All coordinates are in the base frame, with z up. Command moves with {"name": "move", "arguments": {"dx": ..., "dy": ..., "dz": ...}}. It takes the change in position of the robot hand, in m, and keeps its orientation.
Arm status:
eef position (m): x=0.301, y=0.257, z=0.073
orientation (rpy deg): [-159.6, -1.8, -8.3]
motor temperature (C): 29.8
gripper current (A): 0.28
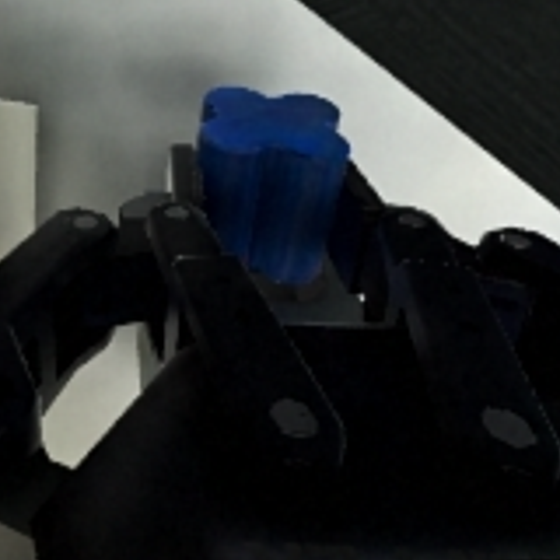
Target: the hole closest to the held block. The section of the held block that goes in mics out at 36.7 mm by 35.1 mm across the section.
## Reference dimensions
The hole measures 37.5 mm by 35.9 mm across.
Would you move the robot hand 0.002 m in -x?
{"name": "move", "arguments": {"dx": -0.002, "dy": 0.000, "dz": 0.000}}
